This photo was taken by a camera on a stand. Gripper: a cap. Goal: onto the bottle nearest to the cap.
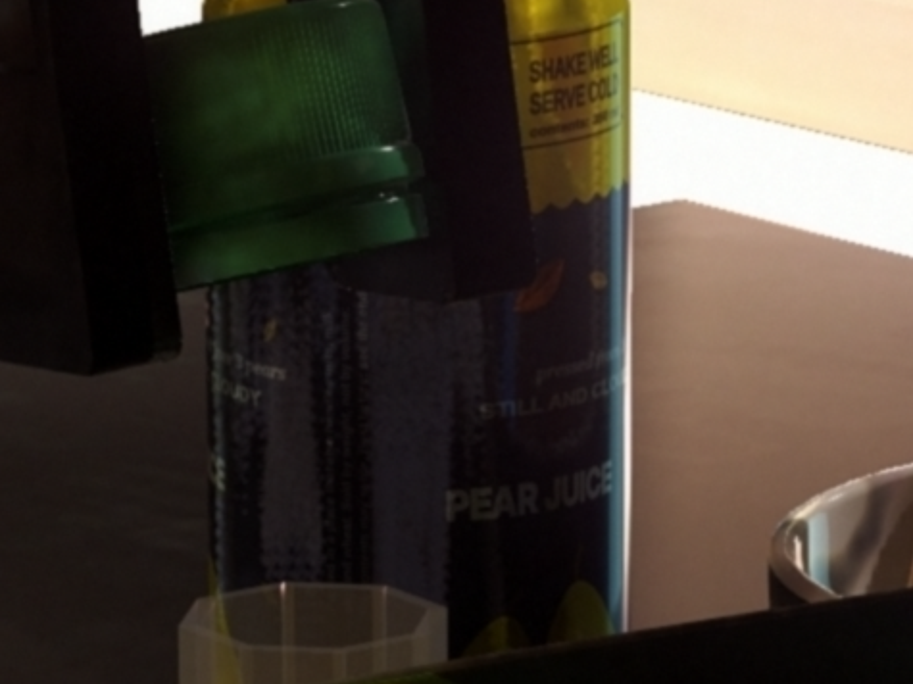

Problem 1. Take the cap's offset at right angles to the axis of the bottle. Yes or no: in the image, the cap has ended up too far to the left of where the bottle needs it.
Yes
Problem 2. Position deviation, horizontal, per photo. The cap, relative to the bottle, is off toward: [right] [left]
Left
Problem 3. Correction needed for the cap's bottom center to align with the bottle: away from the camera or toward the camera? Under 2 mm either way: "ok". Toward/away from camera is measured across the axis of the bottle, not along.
Toward
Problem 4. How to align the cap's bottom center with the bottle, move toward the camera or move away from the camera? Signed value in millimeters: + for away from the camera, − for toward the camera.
-2.4
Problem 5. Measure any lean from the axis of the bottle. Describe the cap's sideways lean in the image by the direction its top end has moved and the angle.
Left, 11°
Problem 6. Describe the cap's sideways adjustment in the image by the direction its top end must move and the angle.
Right, 11°
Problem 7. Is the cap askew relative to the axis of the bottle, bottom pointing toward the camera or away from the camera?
Toward
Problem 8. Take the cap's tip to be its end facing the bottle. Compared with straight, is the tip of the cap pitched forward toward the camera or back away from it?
The tip is pitched forward toward the camera.
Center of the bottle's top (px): (313, 616)
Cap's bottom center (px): (269, 271)
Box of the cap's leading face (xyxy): [110, 237, 428, 306]
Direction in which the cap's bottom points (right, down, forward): [0.21, 0.98, 0.01]
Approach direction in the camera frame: [0.02, 0.97, 0.25]
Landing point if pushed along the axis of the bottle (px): (273, 608)
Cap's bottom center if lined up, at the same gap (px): (309, 278)
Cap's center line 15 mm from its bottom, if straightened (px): (267, 77)
